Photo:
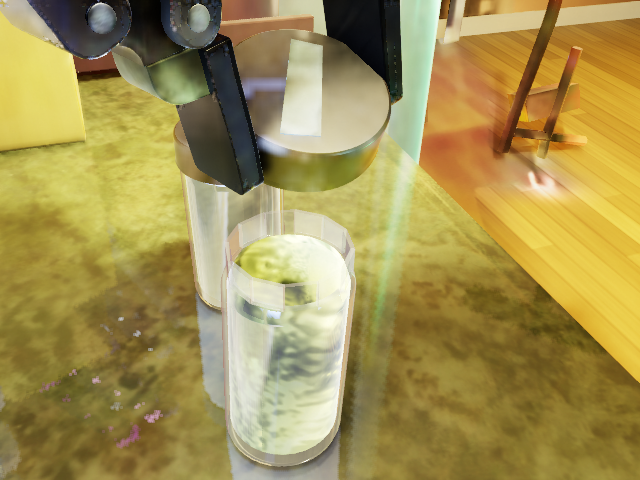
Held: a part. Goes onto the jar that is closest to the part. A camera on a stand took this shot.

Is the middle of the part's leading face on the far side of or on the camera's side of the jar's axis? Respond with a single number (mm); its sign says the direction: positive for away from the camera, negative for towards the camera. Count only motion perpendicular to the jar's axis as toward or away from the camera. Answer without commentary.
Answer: 0.5

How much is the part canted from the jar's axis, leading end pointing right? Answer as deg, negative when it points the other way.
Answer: -9

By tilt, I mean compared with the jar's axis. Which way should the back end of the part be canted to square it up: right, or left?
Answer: It should be canted left.

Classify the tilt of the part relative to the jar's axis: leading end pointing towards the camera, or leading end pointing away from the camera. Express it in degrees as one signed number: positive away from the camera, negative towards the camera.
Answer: 21

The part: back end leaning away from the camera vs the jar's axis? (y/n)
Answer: no

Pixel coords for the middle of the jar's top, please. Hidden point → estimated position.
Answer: (289, 245)

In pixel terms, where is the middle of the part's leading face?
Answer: (296, 124)

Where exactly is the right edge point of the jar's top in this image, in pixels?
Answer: (354, 245)

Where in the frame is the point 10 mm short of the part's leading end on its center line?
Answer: (303, 97)

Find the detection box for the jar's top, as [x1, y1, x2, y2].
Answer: [224, 209, 354, 287]

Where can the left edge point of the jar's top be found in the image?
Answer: (223, 244)

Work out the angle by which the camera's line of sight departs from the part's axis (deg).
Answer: 44°

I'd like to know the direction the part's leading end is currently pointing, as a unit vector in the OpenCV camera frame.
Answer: [-0.20, 0.54, 0.82]

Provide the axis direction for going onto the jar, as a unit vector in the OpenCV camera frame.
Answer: [-0.03, 0.81, 0.59]

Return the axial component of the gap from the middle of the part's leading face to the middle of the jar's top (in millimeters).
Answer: 39.8 mm

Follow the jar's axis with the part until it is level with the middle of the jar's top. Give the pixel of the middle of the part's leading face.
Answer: (295, 244)
